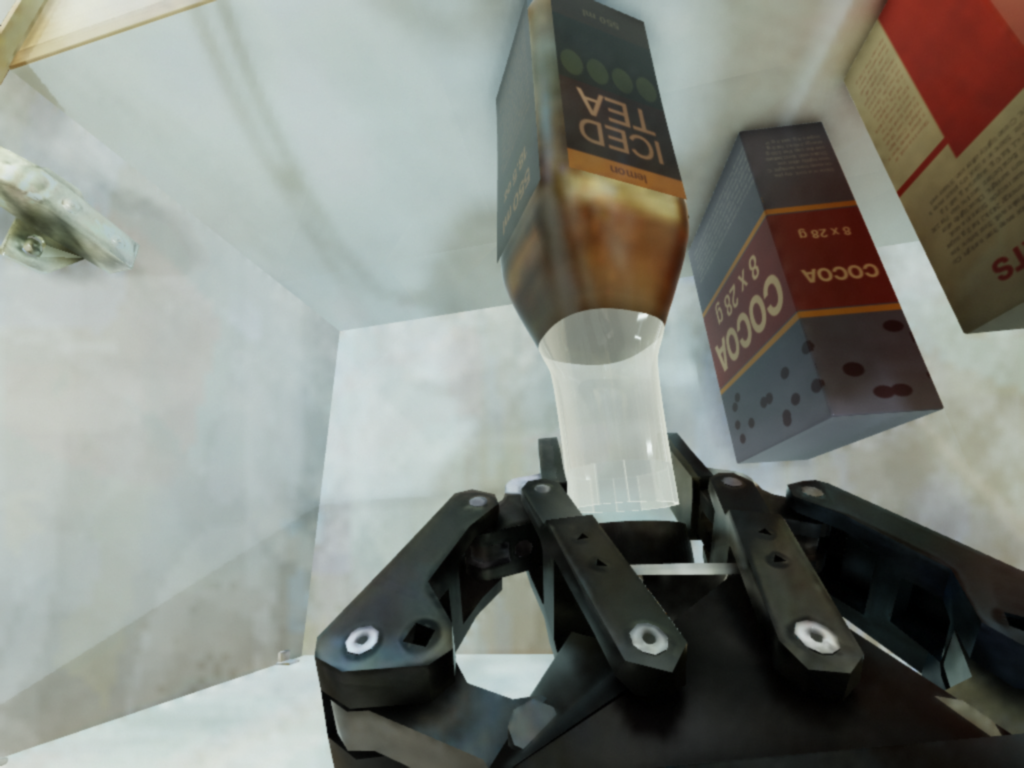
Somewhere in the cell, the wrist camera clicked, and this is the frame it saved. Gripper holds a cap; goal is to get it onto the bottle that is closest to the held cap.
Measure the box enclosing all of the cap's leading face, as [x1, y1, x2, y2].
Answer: [561, 520, 686, 536]

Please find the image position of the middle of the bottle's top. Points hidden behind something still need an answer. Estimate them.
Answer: [622, 507]

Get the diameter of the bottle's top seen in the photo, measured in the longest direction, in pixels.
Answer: 112 px

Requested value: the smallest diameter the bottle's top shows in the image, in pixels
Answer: 9 px

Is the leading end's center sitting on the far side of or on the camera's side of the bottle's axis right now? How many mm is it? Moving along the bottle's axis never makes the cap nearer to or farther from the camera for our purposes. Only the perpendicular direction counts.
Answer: Can't tell exactly from this view: probably between 5.0 mm to the camera's side and 12.0 mm to the far side. A closer look or another angle would help.

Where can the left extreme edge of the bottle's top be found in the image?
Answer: [568, 511]

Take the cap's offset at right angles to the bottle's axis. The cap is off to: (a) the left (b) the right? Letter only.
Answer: a

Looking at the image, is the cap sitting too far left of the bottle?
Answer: Yes

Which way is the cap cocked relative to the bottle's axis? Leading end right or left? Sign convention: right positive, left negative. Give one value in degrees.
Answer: 0

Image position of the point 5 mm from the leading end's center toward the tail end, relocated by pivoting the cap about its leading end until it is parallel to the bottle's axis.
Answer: [624, 545]

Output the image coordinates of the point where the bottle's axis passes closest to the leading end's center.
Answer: [625, 528]

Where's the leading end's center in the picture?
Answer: [622, 529]

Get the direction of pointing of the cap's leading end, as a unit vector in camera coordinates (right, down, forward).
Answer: [-0.02, -0.90, 0.43]

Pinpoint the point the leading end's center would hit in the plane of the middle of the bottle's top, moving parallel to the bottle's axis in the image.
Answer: [619, 509]

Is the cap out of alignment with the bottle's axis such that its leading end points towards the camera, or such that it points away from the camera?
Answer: Away

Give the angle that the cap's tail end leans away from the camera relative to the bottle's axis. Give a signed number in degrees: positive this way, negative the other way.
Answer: -4

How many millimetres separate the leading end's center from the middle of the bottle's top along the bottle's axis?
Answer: 6.4 mm
